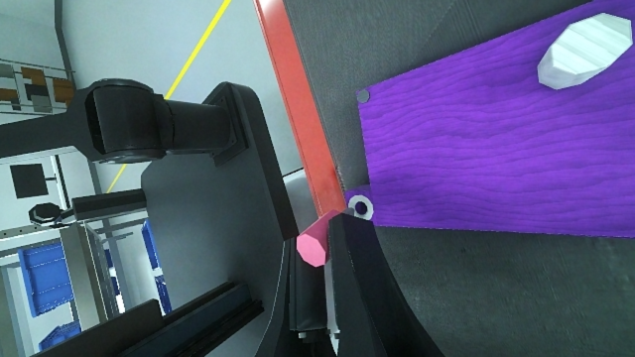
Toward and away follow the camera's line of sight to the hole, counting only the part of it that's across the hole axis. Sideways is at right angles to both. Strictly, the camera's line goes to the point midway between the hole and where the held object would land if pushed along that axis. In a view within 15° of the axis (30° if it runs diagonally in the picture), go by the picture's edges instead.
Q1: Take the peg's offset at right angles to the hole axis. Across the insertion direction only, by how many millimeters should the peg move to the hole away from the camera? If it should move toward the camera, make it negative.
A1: -4.3 mm
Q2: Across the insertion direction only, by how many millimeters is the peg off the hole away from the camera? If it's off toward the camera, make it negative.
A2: +4.3 mm
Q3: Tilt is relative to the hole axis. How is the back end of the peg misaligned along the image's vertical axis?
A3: Tilted down
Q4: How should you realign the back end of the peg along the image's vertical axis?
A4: Tilt it up
